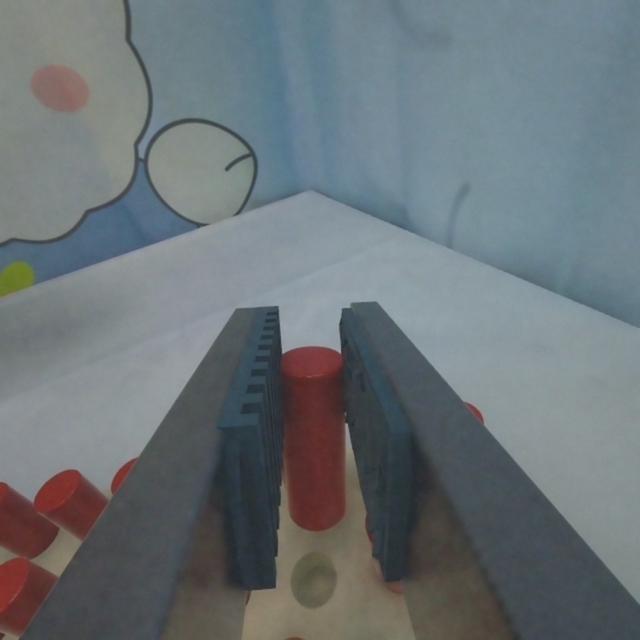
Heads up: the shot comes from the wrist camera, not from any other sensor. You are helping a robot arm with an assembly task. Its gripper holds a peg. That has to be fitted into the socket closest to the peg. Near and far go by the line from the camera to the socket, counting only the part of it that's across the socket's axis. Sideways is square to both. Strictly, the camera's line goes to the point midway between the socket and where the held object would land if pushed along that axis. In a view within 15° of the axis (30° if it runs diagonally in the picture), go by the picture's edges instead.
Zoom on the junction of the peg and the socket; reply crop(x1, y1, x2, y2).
crop(140, 300, 480, 640)
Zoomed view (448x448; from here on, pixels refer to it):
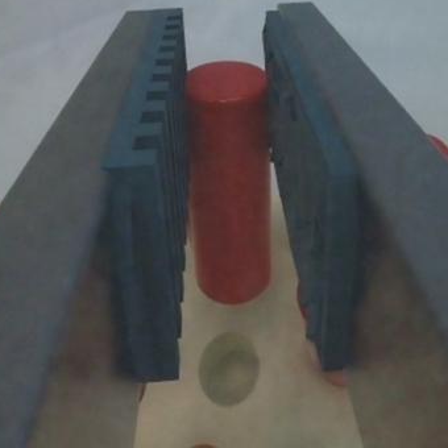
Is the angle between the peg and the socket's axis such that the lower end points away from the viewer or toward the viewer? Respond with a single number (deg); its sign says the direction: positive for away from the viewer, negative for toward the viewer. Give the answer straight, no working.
-11
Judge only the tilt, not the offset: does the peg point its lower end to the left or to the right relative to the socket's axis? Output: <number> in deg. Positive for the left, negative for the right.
+16
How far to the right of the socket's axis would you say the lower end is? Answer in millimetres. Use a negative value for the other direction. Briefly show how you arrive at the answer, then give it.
Lower end at (233, 271), socket at (228, 366)
Gap along the axis ≈ 36.2 mm
Pushed straight in, it lands at (263, 344)
Its miss has a component of 42.1 px to the right
Scale that way ≈ 4.57 px/mm
Offset = 42.1 / 4.57 = 9.2 mm
Answer: +9.2
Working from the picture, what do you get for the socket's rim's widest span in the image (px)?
73 px
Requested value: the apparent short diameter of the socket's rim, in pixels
59 px
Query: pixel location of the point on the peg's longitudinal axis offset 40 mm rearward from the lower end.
(224, 79)
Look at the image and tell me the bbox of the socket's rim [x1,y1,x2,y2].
[198, 332, 258, 405]
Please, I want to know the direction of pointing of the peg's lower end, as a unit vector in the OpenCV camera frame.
[0.03, 0.94, 0.33]
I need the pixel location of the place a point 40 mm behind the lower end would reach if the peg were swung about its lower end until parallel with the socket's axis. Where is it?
(177, 133)
